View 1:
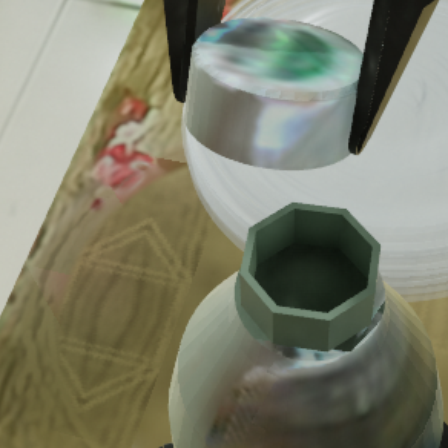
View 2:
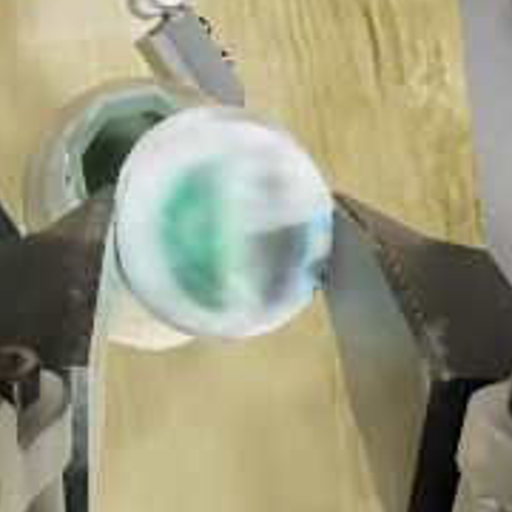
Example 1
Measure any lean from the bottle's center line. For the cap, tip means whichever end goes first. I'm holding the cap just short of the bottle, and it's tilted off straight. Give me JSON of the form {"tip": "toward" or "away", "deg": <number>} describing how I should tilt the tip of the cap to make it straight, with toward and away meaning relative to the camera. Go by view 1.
{"tip": "away", "deg": 23}

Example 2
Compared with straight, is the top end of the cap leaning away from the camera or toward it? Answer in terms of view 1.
Away

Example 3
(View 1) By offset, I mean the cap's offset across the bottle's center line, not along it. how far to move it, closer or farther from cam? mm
closer, 14.5 mm

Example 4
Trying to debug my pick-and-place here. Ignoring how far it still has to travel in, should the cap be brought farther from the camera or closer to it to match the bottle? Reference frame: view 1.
Closer

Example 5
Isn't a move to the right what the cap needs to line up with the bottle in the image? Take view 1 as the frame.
Yes

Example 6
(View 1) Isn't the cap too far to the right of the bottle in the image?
No

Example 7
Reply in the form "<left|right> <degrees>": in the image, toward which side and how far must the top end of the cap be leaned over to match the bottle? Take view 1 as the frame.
left 8

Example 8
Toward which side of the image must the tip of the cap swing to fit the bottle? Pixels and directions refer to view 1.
Right

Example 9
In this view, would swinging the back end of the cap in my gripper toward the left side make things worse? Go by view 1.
No
